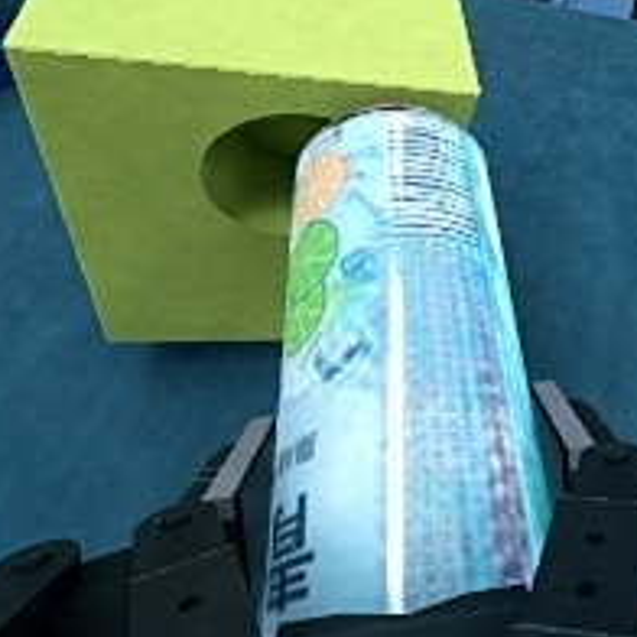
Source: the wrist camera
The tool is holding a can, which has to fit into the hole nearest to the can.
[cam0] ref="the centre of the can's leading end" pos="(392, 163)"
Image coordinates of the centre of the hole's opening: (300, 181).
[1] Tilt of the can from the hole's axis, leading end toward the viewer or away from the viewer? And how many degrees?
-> toward, 1 degree
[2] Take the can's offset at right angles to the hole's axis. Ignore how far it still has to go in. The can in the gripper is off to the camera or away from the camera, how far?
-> To the camera, 10 mm.
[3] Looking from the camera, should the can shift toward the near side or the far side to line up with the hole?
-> Far side
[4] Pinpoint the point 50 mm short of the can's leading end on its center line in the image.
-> (401, 313)
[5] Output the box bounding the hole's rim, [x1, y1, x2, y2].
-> [199, 114, 392, 235]
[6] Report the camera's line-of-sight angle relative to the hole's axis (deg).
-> 49 degrees
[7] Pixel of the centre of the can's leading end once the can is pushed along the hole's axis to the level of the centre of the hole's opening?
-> (391, 157)
